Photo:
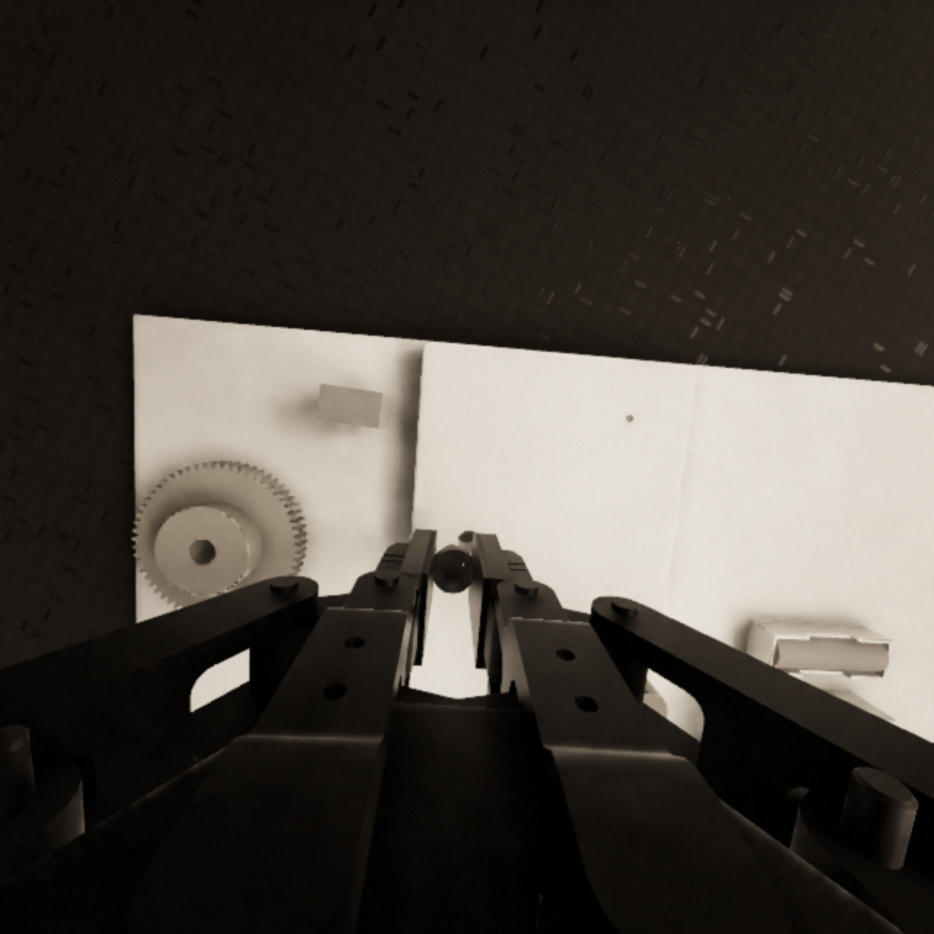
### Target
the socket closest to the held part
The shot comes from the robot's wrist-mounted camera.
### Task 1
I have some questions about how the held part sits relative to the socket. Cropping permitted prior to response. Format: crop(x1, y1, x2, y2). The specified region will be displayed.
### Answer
crop(380, 480, 530, 630)
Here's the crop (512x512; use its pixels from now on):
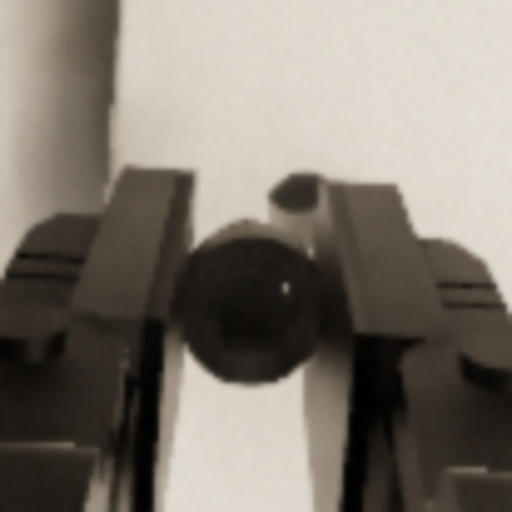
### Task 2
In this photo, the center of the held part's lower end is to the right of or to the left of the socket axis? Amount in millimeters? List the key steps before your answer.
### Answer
Leading end at (245, 258), socket at (304, 210)
Gap along the axis ≈ 13.6 mm
Pushed straight in, it lands at (243, 219)
Its miss has a component of 61.9 px to the left
Scale that way ≈ 8.72 px/mm
Offset = 61.9 / 8.72 = 7.1 mm
So: 7.1 mm left
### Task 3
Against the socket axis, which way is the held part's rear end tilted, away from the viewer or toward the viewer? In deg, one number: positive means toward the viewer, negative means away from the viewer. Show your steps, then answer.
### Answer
Leading end at (245, 258)
20 mm back along its center line: (250, 293)
If it were straight, that would be at (249, 330)
The difference has a component of 35.9 px toward the viewer
At about 10.63 px/mm, that's 35.9 / 10.63 = 3.4 mm
Its rear end leans asin(3.4 / 20) = 10° that way, so its leading end points away from the viewer
So: 10
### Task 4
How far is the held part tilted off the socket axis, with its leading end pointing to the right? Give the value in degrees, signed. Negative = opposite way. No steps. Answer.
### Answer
-1
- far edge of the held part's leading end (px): (250, 298)
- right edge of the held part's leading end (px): (284, 252)
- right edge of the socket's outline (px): (343, 205)
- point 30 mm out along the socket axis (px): (323, 305)
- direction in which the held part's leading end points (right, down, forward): [-0.06, 0.06, 1.00]
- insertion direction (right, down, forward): [-0.06, -0.11, 0.99]
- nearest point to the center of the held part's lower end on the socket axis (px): (312, 248)
